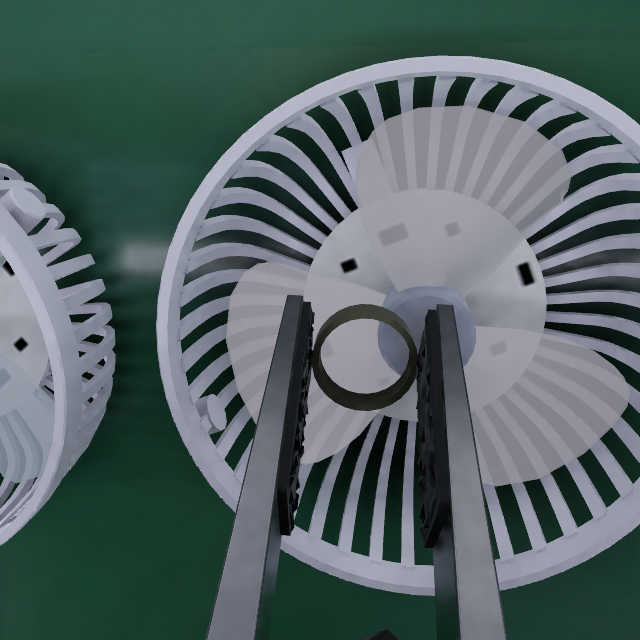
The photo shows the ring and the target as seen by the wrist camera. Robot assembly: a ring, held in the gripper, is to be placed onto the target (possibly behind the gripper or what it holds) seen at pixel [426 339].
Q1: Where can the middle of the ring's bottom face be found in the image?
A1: x=364, y=352
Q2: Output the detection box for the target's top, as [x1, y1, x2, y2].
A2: [380, 293, 474, 383]
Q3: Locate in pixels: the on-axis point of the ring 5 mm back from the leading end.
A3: x=364, y=359
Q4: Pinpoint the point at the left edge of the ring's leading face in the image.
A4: x=313, y=351
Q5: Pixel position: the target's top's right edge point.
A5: x=474, y=341
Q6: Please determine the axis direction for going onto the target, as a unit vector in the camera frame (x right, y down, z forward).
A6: [0.13, -0.28, 0.95]
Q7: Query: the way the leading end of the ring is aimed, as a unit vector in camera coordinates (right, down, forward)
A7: [0.07, -0.30, 0.95]
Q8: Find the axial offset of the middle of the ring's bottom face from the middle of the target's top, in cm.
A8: 2.06
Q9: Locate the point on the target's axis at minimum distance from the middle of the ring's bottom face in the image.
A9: x=429, y=361
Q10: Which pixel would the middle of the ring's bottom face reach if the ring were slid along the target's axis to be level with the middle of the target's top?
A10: x=368, y=331
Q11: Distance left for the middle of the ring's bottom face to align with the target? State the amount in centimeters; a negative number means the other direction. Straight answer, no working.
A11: -1.79
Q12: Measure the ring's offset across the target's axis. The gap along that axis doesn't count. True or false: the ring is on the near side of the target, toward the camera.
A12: True
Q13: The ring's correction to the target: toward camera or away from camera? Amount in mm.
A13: Away from camera, 1.8 mm.
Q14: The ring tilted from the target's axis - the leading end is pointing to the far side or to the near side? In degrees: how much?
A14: 1° to the near side
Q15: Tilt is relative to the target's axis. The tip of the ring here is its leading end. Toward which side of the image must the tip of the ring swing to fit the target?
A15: Right
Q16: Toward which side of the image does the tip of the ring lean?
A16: Left
